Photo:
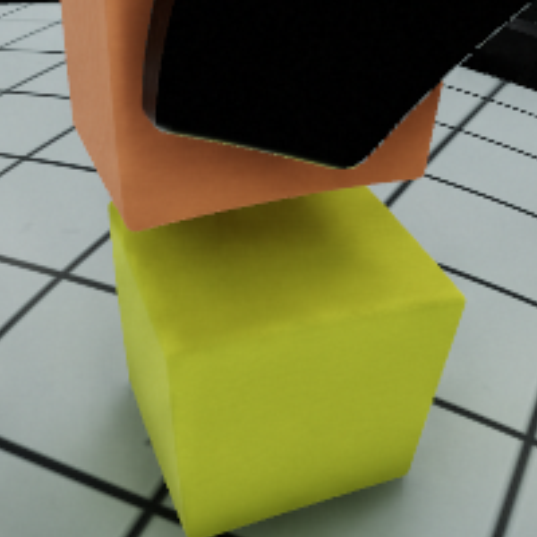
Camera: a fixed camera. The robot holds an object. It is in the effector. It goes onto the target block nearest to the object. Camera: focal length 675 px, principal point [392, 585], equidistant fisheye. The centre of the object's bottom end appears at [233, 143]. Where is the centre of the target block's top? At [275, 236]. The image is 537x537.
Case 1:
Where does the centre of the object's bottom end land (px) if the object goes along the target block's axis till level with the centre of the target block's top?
[230, 196]

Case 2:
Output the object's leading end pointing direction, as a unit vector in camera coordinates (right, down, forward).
[-0.14, 0.49, 0.86]

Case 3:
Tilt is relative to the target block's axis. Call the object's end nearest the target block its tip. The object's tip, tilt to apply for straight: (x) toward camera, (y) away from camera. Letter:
y

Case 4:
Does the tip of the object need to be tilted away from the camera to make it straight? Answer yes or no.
yes

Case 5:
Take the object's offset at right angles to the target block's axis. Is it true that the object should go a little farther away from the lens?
No

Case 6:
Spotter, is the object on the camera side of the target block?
No

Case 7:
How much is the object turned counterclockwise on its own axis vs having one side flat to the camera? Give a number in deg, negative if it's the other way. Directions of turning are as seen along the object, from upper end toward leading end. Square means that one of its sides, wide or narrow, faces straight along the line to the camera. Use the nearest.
20

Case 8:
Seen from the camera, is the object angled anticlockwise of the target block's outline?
Yes

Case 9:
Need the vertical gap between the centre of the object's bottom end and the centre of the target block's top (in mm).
8

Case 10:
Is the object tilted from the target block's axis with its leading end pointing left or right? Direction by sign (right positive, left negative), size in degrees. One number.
2

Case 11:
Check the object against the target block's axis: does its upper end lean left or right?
left

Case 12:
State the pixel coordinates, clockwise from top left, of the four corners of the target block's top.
[104, 197], [349, 161], [473, 299], [167, 360]

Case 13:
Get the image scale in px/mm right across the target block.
8.5

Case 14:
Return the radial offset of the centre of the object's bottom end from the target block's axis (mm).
11
